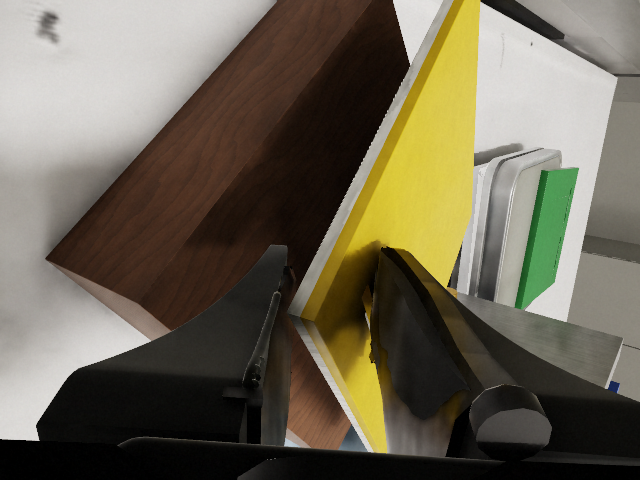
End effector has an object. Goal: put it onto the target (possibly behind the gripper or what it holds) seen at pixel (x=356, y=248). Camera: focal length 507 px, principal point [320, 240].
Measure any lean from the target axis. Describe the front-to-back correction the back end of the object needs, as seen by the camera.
Leaning toward the camera
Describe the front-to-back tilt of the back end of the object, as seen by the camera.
Leaning away from the camera
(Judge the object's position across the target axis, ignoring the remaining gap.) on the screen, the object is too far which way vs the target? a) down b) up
b
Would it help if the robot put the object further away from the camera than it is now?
Yes
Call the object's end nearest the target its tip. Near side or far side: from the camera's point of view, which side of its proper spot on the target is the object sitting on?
Near side
